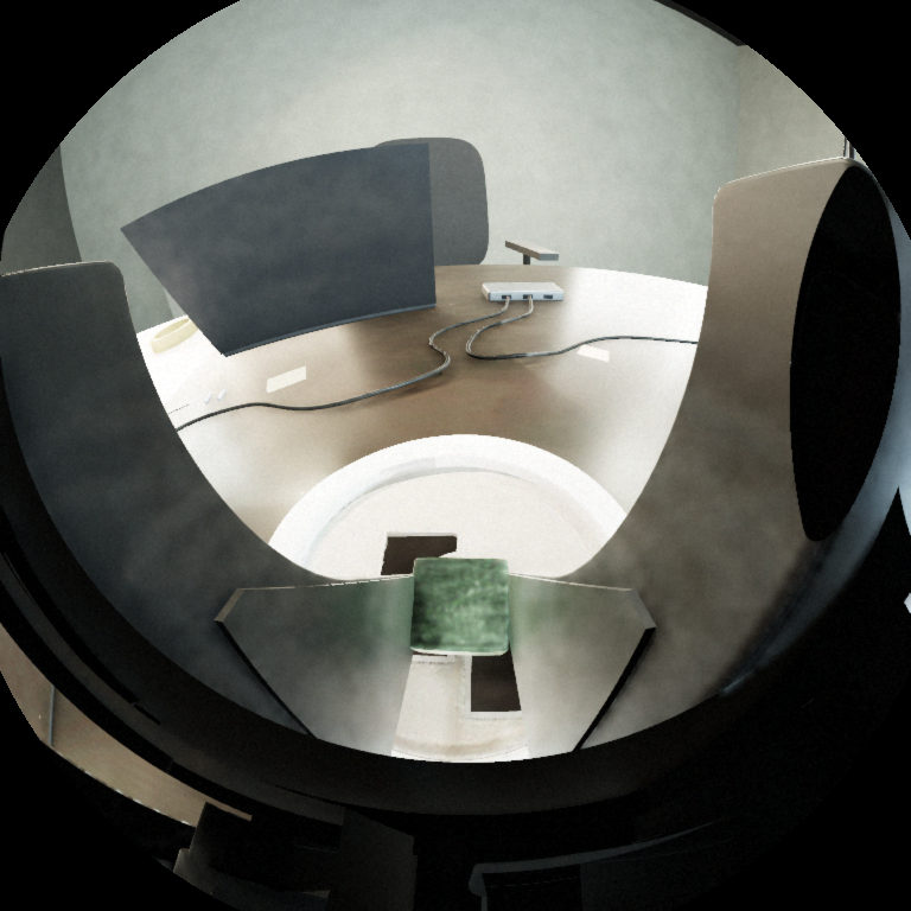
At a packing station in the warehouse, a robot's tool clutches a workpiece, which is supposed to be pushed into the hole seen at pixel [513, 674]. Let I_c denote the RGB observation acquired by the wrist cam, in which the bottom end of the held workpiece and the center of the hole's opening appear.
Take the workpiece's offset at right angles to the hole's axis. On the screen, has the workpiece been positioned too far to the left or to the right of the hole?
It has been positioned too far to the left.
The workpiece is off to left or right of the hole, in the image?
Left
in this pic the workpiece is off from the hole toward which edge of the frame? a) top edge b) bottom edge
a
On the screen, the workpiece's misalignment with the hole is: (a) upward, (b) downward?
(a) upward
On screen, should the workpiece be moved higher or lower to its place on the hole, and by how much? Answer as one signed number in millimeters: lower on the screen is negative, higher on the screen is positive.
-21.4 mm
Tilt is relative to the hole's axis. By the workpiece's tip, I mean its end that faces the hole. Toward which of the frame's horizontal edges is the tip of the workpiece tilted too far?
Toward the top edge
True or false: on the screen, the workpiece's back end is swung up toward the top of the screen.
False
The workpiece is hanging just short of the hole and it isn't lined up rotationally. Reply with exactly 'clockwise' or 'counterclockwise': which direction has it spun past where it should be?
clockwise
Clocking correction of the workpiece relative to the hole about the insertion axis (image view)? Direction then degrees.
CCW 3 deg
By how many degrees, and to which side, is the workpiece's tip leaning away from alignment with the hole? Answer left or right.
2 degrees, right
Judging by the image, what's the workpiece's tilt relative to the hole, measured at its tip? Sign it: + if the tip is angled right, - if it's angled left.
2°
